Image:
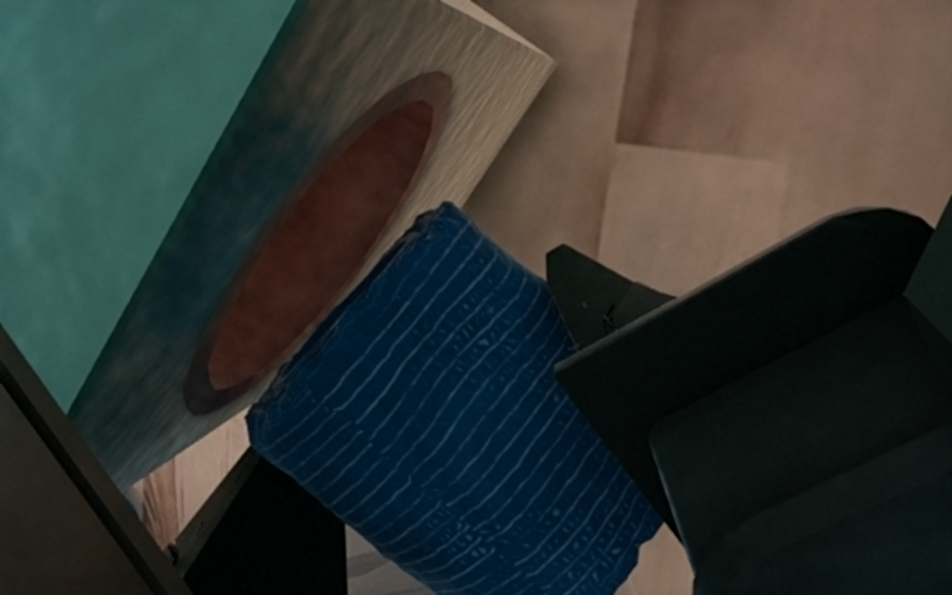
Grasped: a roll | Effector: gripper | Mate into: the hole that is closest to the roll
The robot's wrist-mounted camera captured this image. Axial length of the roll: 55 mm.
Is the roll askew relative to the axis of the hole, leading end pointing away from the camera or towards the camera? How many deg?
towards, 13 degrees
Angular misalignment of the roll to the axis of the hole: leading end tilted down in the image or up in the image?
up
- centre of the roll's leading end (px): [338, 303]
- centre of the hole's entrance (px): [328, 248]
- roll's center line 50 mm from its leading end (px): [565, 505]
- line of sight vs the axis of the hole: 77 degrees
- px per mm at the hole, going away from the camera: 1.5
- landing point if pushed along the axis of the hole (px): [305, 279]
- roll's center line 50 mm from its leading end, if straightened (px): [599, 496]
